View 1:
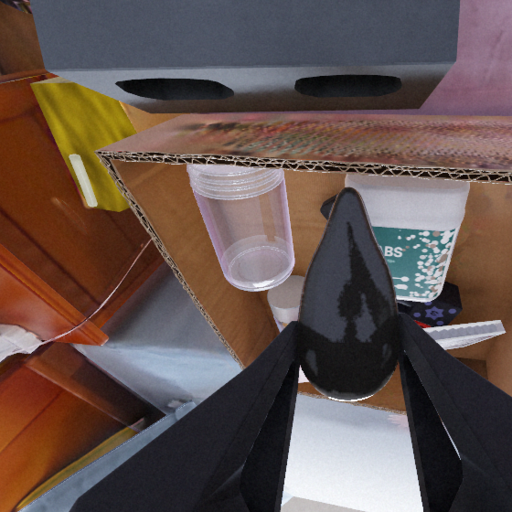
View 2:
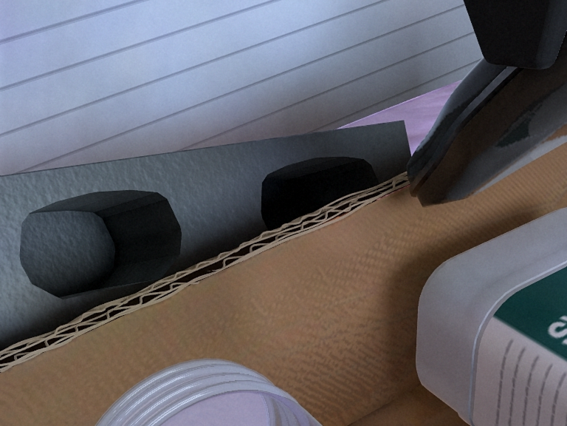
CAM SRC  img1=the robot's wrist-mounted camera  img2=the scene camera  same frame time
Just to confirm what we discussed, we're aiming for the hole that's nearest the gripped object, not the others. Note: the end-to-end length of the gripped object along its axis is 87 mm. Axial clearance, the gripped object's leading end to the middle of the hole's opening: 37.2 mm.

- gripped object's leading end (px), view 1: (348, 187)
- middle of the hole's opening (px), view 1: (348, 86)
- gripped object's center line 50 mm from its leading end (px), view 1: (348, 306)
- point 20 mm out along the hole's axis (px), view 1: (349, 142)
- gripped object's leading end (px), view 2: (417, 192)
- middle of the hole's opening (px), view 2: (323, 199)
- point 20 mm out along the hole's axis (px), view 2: (370, 188)
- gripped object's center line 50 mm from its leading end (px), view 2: (555, 82)
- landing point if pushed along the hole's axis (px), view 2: (325, 213)
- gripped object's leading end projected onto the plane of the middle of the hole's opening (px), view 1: (347, 90)
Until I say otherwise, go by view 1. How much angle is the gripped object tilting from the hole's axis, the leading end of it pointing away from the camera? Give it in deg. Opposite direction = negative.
+19
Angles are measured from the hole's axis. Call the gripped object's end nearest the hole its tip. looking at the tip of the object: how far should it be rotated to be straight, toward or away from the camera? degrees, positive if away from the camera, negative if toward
-19°
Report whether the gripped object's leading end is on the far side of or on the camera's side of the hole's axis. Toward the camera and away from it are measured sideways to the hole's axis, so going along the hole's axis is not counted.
far side
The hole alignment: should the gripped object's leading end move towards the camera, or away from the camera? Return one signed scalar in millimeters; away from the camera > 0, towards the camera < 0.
-3.6
